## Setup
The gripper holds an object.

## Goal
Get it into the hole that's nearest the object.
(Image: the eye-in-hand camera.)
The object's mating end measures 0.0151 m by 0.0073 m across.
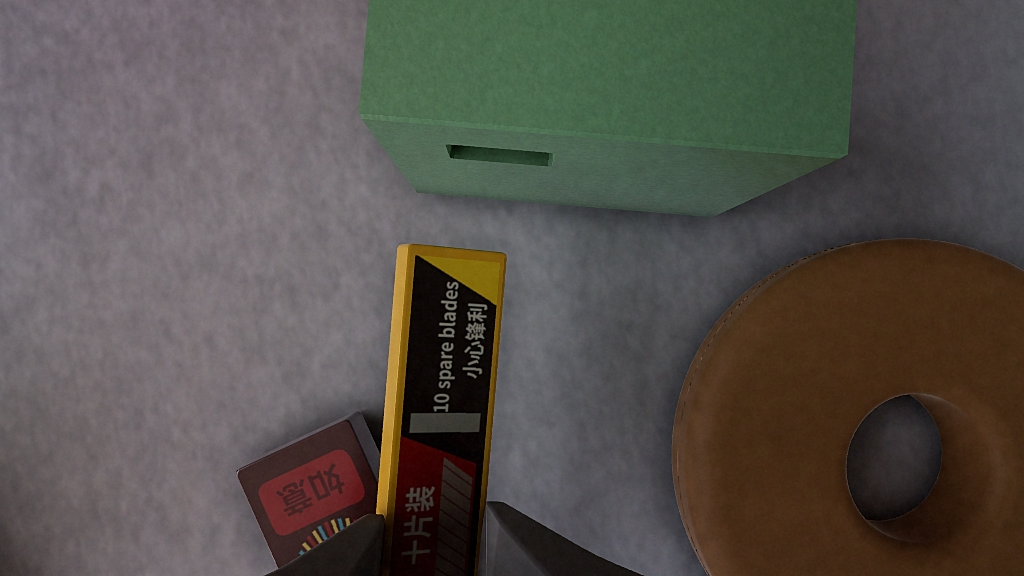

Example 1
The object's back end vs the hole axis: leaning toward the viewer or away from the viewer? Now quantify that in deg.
4° away
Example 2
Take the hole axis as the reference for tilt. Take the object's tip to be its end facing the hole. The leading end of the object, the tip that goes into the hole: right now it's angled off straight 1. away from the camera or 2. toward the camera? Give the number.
2
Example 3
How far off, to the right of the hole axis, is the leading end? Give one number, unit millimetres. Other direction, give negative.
-6.0
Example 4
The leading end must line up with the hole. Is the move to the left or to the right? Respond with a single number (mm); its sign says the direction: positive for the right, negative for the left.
+6.0
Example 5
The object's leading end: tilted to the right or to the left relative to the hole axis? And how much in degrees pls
0°
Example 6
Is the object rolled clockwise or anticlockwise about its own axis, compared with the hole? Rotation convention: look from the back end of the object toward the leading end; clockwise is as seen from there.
clockwise
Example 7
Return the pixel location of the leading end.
[452, 248]
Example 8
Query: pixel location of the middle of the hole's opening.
[500, 155]
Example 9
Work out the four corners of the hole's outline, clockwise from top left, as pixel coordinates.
[445, 144], [556, 153], [551, 166], [450, 158]
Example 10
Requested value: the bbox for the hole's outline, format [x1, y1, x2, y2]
[445, 144, 556, 166]
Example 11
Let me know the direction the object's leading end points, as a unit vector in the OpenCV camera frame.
[0.08, -1.00, -0.02]
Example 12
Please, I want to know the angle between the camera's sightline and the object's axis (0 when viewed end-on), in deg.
88
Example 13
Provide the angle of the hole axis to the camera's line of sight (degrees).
76
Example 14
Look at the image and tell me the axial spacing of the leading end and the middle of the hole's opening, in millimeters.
14.5
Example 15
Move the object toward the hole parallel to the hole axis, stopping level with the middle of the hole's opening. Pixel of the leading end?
[460, 151]
